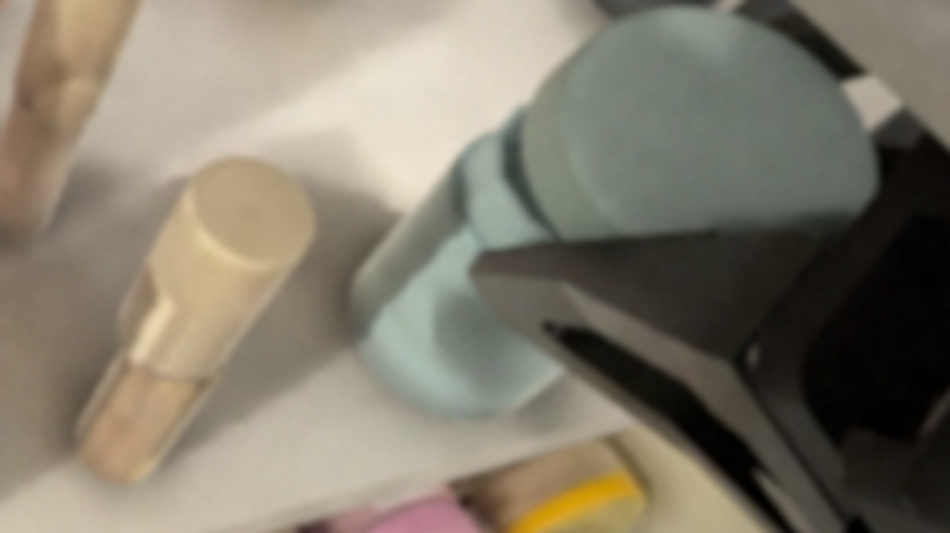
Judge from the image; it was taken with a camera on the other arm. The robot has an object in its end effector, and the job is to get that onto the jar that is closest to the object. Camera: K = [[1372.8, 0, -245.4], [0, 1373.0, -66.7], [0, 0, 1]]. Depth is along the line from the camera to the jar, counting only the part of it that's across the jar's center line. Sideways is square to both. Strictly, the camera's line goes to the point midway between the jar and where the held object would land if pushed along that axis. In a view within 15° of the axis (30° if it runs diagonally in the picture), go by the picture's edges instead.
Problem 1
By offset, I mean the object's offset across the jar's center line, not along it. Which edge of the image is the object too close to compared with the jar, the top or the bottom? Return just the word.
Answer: bottom
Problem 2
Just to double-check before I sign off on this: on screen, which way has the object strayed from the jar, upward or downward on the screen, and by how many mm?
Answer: Downward, 5.6 mm
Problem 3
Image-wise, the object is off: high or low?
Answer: Low
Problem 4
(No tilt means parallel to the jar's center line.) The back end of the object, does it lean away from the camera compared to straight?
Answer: No
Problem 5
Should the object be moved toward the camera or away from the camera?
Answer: away from the camera
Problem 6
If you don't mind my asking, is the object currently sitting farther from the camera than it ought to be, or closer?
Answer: closer
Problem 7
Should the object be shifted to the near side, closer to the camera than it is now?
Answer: No
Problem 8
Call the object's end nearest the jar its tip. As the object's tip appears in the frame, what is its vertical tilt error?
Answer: Tip tilted up
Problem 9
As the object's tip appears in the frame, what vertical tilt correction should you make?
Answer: Tip tilted down
